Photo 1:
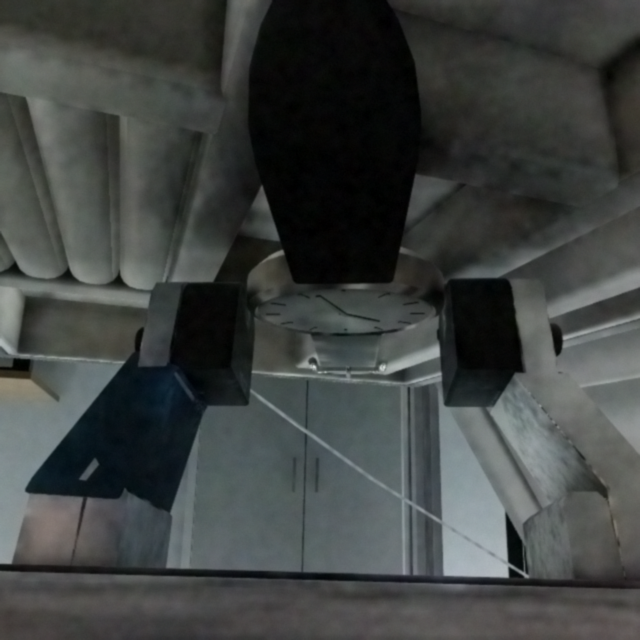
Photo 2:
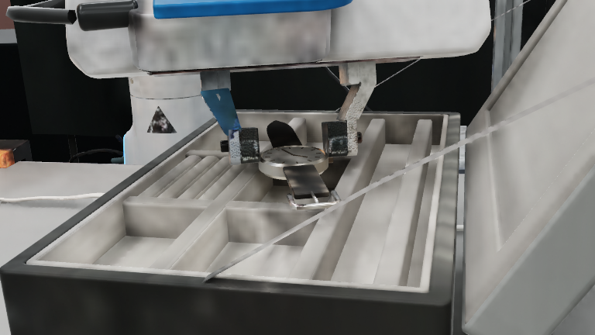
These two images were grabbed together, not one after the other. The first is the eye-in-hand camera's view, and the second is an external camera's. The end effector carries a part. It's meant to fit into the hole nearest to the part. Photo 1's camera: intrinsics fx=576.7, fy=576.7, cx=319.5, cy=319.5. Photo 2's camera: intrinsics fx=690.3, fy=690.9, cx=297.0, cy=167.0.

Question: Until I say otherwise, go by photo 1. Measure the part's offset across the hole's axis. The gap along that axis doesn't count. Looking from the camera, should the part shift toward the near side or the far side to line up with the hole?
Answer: Far side
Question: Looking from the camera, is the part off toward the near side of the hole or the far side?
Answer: Near side
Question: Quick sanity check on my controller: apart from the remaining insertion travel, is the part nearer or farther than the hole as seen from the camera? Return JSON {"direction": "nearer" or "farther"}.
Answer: {"direction": "nearer"}
